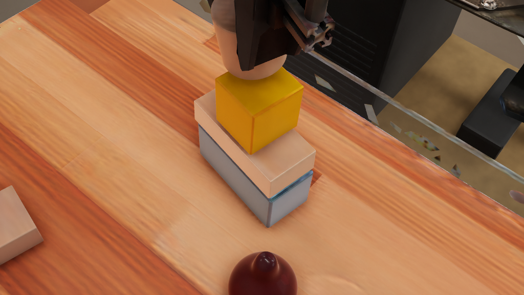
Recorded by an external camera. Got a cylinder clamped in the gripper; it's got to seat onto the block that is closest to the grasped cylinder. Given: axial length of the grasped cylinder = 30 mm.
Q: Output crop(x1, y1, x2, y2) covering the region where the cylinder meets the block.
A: crop(180, 0, 370, 190)
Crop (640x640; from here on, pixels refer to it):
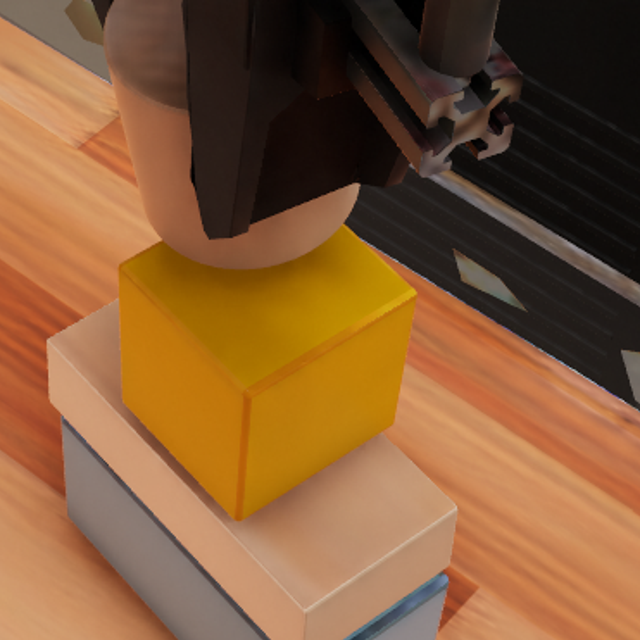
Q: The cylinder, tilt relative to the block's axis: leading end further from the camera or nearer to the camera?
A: further
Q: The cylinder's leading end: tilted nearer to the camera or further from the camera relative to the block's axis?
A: further
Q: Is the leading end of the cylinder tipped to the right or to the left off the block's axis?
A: right
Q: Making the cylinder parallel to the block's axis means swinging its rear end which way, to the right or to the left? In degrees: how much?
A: right, 8°
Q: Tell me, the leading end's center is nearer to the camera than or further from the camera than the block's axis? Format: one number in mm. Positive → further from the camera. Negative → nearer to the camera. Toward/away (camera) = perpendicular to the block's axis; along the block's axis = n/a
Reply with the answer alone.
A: 11
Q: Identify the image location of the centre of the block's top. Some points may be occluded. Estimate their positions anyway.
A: [267, 276]
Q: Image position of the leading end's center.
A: [251, 184]
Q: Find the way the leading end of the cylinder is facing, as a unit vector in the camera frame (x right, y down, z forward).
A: [0.10, 0.51, 0.85]
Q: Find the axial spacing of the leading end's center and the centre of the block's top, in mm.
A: 5 mm
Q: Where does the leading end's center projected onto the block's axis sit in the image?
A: [269, 248]
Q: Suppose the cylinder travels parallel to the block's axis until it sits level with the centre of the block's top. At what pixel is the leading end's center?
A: [249, 212]
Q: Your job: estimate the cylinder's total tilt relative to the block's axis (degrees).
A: 10°
